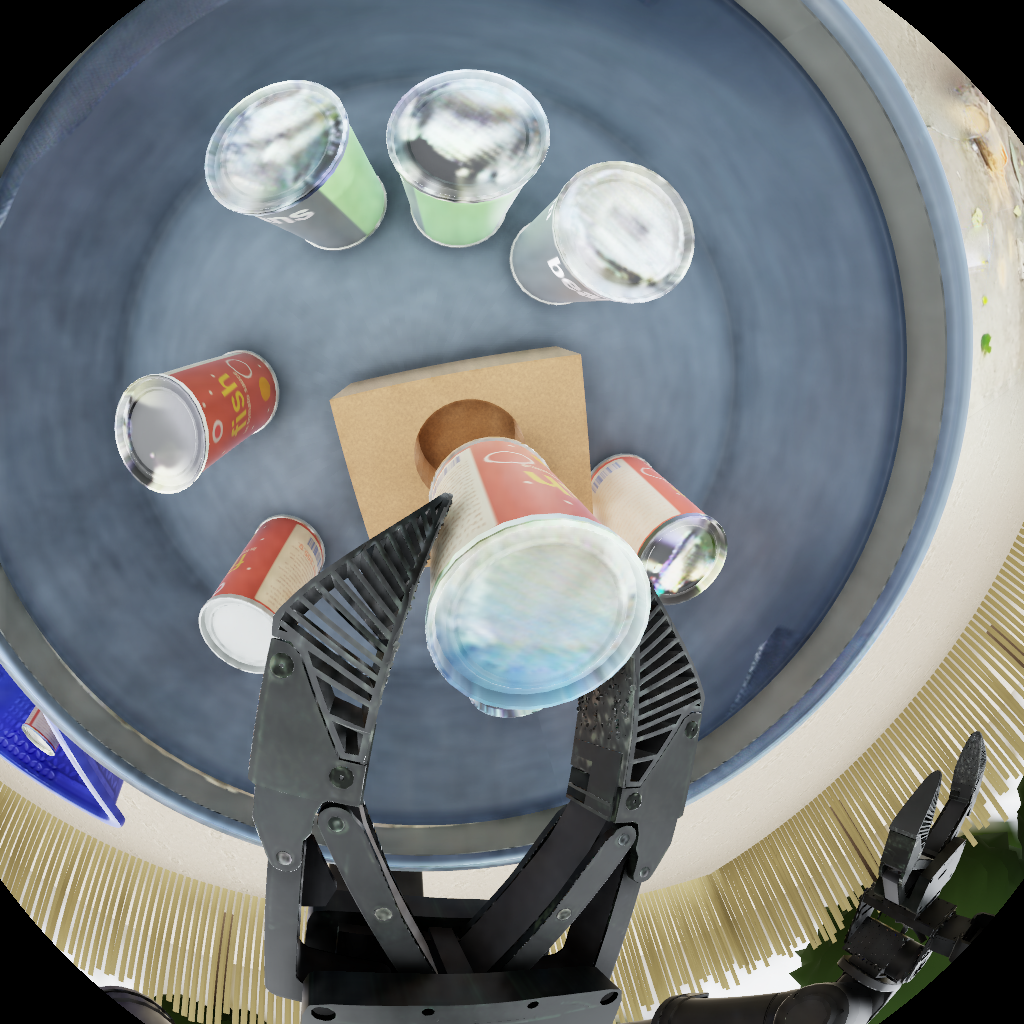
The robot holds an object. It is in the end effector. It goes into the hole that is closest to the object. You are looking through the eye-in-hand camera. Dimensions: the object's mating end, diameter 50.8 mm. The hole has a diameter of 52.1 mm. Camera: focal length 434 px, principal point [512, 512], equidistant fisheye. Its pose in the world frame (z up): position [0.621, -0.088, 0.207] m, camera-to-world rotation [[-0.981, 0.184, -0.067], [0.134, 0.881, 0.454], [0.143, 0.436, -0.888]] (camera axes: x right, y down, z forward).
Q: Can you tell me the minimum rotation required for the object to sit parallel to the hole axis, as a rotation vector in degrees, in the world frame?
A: [-5, 2, 0]
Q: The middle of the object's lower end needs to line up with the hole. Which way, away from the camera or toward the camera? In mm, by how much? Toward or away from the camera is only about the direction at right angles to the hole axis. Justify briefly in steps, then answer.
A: Leading end at [493, 499], hole at [470, 454]
Gap along the axis ≈ 35.4 mm
Pushed straight in, it lands at [485, 468]
Its miss has a component of 17.3 px away from the camera
Scale that way ≈ 2.01 px/mm
Offset = 17.3 / 2.01 = 8.6 mm
Answer: Toward, 8.6 mm
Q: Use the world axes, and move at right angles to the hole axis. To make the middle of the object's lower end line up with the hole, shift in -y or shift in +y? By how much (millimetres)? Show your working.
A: Move right ≈ -5.4 mm, along [-1.00, -0.03, 0.00]
Move away from the camera ≈ -8.6 mm, along [-0.03, 1.00, 0.00]
y: -5.4 × -0.03 + -8.6 × 1.0 = -8.4 mm
Answer: -y, 8.4 mm
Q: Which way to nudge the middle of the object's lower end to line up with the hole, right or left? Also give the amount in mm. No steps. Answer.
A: Left, 5.4 mm
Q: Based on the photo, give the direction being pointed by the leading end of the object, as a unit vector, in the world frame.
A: [0.04, 0.09, -0.99]
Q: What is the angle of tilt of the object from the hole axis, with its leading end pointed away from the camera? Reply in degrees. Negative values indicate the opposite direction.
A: 5
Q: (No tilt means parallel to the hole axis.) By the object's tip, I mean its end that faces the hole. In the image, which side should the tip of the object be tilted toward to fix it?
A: Right
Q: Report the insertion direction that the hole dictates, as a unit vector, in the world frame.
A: [0.00, 0.00, -1.00]
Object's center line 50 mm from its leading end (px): [514, 553]
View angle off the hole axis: 19°
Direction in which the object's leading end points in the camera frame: [-0.17, -0.34, 0.92]
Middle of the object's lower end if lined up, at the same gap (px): [475, 482]
